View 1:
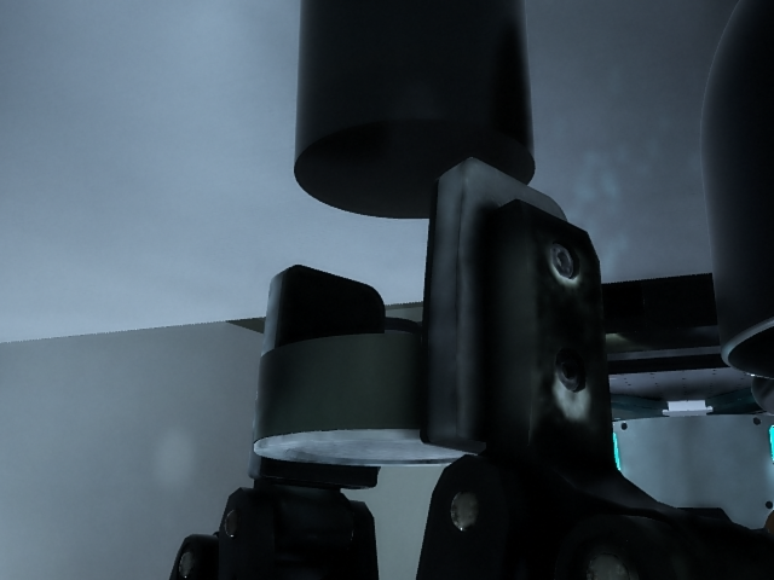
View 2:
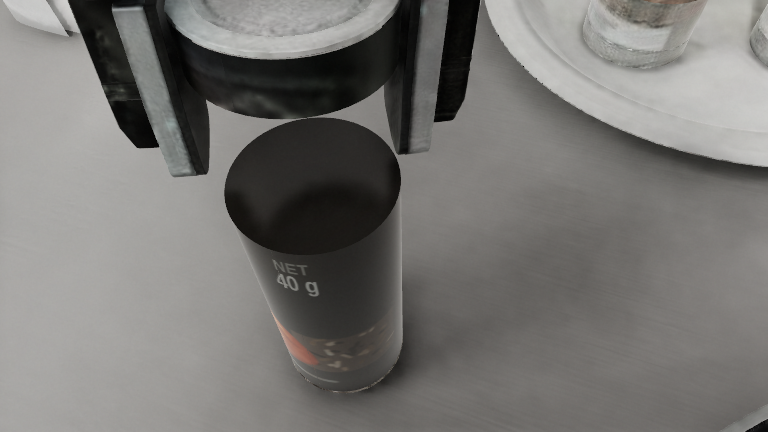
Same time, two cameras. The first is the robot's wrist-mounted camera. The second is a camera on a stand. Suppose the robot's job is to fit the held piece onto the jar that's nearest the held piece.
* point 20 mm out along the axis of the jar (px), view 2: [299, 116]
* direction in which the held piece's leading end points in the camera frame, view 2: [-0.01, 0.62, 0.78]
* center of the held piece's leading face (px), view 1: [394, 368]
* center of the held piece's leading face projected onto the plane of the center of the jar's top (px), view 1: [393, 167]
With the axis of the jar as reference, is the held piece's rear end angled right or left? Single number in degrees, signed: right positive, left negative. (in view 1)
0
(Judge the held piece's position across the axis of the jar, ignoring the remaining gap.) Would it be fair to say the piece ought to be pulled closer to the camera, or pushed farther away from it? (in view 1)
pushed
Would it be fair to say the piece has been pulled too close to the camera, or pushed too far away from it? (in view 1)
pulled
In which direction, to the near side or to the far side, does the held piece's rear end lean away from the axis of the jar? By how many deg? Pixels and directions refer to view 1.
4° to the near side
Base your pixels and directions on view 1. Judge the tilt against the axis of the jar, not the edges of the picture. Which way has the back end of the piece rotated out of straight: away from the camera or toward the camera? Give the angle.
Toward the camera, 4°
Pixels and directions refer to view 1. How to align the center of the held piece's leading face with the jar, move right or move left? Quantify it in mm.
3.3 mm right
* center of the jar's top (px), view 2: [312, 180]
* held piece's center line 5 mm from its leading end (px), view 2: [289, 22]
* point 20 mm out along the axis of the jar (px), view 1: [414, 291]
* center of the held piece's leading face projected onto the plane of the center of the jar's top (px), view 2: [315, 162]
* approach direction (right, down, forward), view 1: [0.00, -0.97, 0.25]
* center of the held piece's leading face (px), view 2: [292, 46]
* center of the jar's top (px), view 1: [413, 177]
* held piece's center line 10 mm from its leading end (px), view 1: [393, 435]
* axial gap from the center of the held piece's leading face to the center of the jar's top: 33.0 mm
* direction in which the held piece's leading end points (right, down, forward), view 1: [0.01, -0.95, 0.32]
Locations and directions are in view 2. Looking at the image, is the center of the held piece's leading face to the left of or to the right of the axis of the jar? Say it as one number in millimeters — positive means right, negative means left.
1.3
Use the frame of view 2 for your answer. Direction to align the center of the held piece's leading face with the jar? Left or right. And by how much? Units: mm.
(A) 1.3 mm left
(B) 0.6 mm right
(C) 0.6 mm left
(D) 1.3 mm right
A
